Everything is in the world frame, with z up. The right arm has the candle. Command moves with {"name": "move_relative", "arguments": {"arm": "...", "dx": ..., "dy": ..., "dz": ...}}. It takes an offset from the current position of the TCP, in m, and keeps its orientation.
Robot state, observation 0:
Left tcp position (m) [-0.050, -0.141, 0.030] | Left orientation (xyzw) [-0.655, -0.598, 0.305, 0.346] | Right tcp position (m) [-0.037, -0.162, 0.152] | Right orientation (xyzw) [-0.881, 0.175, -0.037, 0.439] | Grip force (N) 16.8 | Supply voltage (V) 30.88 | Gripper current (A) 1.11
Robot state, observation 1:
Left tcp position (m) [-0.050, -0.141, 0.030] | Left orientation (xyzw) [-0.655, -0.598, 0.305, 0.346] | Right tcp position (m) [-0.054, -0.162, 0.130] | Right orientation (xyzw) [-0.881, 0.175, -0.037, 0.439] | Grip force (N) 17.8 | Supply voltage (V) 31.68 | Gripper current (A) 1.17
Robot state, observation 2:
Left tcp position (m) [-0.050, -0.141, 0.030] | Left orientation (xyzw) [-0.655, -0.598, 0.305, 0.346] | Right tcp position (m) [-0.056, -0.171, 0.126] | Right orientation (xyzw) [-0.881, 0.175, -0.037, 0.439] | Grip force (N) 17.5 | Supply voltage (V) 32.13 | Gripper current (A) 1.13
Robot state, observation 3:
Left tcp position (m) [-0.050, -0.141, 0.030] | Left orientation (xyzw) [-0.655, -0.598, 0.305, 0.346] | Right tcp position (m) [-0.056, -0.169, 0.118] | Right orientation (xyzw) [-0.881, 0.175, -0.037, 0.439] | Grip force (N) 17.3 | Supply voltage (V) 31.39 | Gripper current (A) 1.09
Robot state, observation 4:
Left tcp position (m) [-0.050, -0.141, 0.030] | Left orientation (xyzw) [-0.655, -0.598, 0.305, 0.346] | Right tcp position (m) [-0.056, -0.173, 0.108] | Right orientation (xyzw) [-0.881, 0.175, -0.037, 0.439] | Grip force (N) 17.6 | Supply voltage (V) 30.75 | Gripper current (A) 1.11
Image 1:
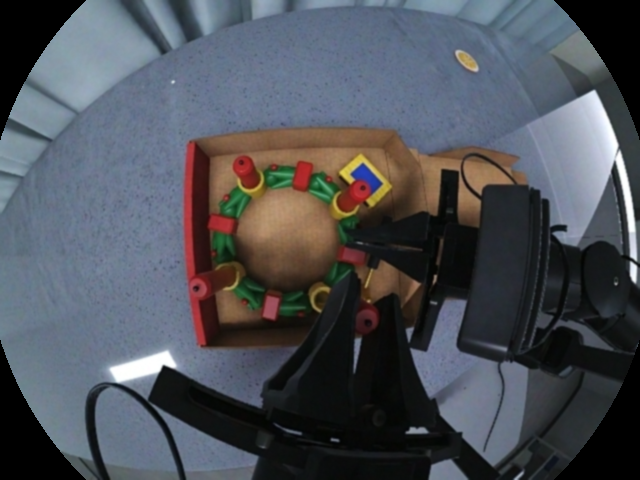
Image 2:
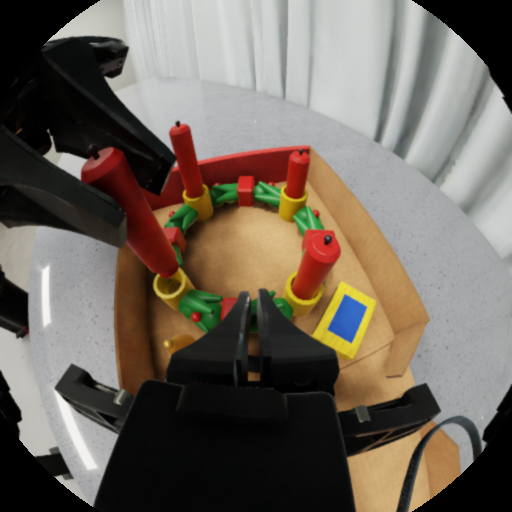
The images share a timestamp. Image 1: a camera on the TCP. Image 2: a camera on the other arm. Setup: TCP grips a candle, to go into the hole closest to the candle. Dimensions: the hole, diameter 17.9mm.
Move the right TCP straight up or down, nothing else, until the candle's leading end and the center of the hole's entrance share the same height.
{"name": "move_relative", "arguments": {"arm": "right", "dx": 0.000, "dy": 0.000, "dz": -0.025}}
